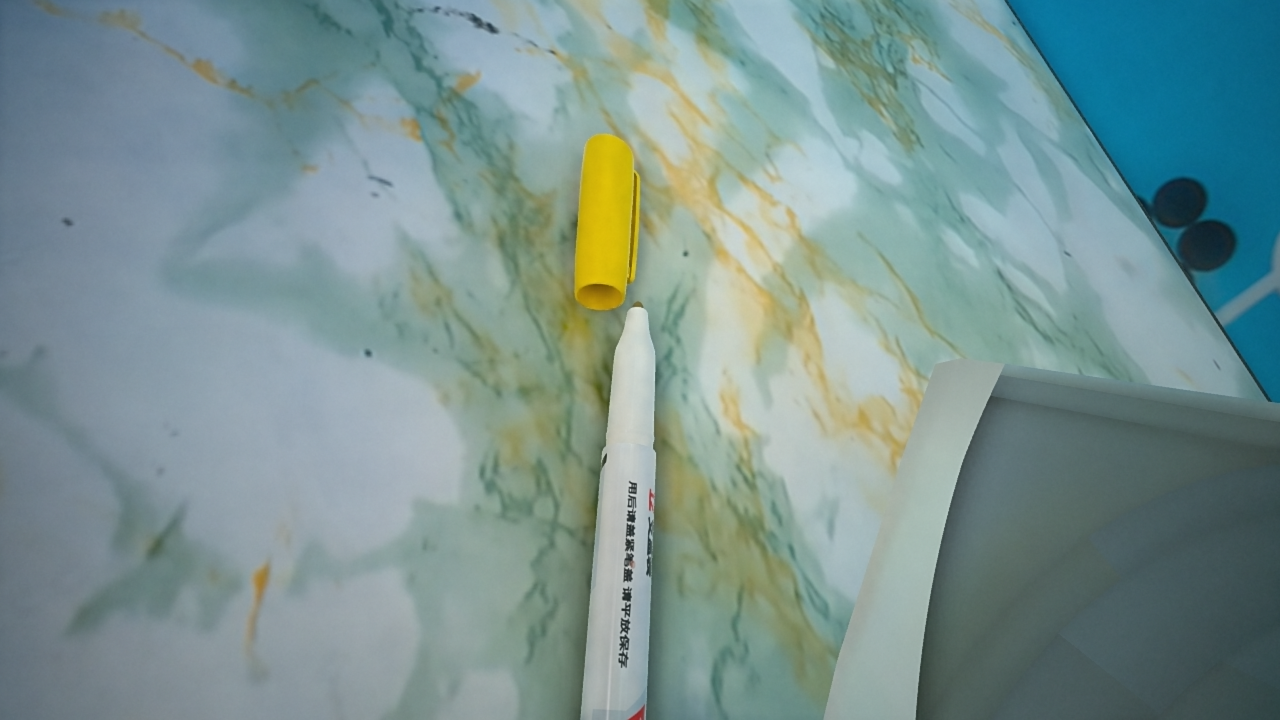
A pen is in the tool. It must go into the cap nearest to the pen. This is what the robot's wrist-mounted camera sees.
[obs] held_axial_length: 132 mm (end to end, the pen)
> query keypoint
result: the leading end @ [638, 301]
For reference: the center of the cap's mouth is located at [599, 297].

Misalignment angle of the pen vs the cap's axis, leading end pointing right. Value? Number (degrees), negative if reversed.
1

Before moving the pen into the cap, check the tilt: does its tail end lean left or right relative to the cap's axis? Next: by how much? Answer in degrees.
left, 1 deg

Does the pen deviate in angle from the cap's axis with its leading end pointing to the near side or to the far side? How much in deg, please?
near side, 3 deg

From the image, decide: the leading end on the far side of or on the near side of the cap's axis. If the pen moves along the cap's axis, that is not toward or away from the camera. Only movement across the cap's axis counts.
near side

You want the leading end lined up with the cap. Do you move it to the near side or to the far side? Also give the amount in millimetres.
far side, 2.3 mm

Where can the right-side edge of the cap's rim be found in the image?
[622, 298]

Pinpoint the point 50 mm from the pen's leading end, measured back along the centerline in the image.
[623, 545]

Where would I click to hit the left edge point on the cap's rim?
[577, 295]

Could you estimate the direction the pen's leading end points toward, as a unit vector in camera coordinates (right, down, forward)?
[0.05, -0.89, 0.46]

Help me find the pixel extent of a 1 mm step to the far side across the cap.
2.7

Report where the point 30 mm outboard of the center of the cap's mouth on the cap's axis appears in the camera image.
[591, 428]

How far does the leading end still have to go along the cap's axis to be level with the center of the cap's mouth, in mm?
2.3 mm

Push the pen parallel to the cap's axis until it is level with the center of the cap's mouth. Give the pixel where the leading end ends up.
[638, 292]

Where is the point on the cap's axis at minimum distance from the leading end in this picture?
[599, 306]
